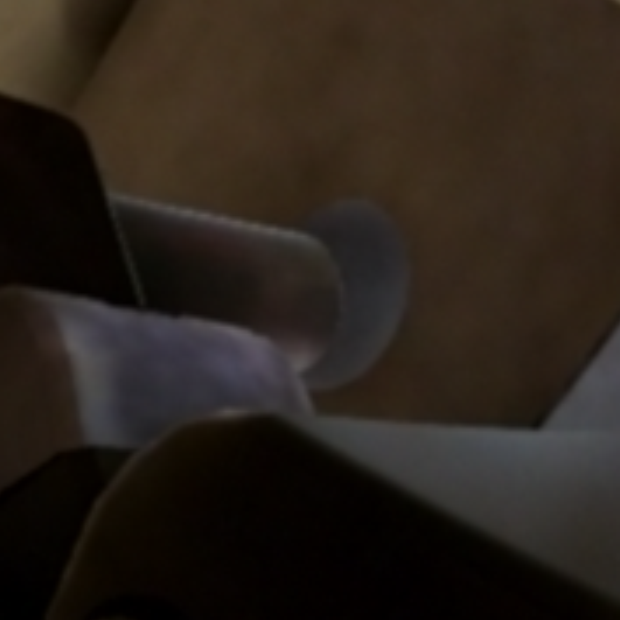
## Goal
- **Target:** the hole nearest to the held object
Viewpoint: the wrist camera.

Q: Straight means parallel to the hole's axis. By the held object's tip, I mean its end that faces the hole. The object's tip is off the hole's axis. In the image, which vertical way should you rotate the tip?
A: Down
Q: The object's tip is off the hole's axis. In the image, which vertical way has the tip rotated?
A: Up
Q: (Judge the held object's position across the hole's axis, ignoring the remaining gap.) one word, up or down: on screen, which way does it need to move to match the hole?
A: up
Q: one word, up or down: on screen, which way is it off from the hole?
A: down
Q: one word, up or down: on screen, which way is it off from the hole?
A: down
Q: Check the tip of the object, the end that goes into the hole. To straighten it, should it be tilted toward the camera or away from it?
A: Toward the camera
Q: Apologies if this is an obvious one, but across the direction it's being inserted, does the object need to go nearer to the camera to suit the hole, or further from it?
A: further
